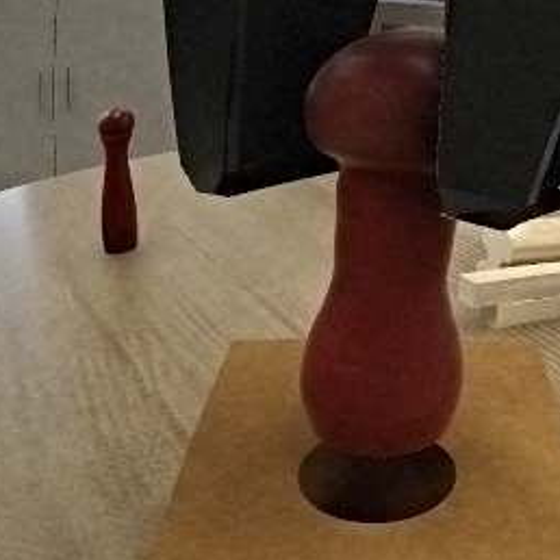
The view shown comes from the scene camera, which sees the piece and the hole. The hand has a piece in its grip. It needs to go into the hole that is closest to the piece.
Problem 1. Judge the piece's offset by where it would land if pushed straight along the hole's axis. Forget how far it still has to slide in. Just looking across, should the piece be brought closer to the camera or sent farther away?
closer
